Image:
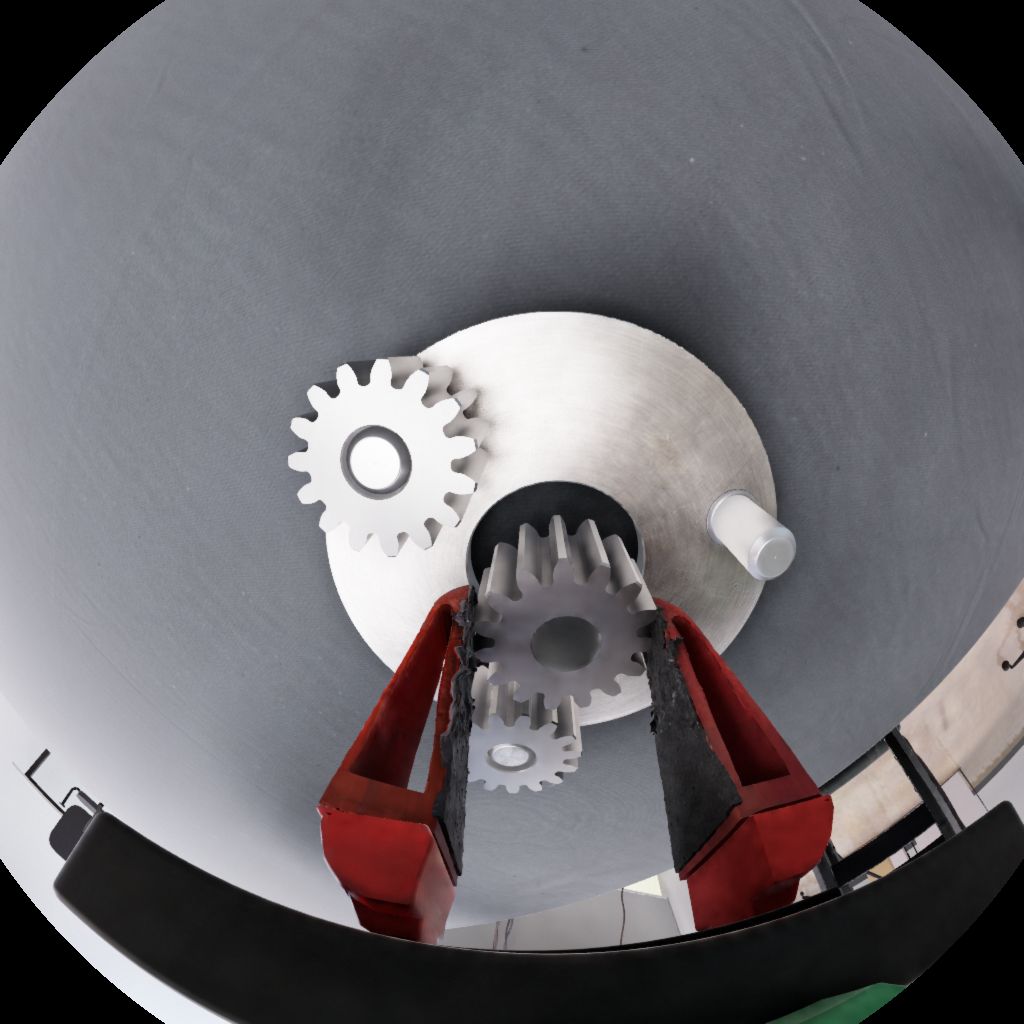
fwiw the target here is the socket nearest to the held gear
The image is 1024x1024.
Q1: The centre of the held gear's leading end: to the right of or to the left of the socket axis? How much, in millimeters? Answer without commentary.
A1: 0.5 mm right

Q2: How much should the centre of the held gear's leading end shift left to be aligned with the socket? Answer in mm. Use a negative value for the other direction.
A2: 0.5

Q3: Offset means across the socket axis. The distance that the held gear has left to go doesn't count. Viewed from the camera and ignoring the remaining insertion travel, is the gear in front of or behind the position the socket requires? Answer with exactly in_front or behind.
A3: behind

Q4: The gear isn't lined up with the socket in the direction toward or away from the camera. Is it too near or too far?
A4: Too far

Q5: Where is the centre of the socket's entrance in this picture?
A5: (556, 568)

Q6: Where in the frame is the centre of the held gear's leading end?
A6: (560, 588)

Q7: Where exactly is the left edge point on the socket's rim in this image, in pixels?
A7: (467, 577)

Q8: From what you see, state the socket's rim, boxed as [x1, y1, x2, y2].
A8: [467, 483, 643, 638]

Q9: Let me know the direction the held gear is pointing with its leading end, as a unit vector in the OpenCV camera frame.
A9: [0.05, -0.34, 0.94]

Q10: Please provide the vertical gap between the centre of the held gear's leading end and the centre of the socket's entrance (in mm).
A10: 6.6

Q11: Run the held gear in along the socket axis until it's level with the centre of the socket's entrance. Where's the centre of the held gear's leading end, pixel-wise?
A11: (559, 576)
